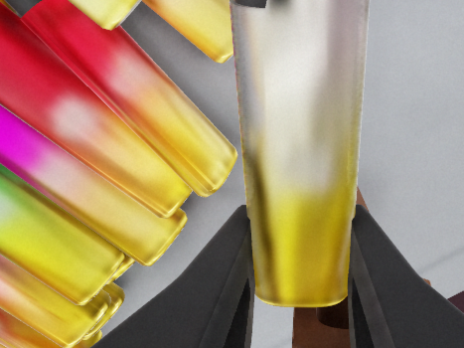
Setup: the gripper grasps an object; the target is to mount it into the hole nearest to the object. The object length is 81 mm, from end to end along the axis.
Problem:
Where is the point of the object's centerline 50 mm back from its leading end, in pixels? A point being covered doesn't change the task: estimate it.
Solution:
(300, 104)
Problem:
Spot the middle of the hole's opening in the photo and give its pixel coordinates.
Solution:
(366, 309)
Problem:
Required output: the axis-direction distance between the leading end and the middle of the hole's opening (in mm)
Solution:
5.5 mm
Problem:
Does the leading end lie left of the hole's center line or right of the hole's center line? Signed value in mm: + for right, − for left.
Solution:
-14.5
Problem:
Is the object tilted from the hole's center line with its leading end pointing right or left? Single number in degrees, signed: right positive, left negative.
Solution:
-1
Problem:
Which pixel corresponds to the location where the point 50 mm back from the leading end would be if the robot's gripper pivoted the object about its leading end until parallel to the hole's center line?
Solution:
(299, 77)
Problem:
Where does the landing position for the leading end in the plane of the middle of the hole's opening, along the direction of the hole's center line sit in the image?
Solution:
(302, 309)
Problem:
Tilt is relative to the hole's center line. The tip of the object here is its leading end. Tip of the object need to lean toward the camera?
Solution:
Yes
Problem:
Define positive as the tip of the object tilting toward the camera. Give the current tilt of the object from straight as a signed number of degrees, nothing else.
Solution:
-12
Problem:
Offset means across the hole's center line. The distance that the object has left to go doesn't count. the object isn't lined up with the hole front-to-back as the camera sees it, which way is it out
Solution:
forward, toward the camera
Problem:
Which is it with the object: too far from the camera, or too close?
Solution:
Too close to the camera, 0.7 mm.
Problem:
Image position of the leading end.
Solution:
(302, 290)
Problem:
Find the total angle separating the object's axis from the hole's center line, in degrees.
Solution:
13°
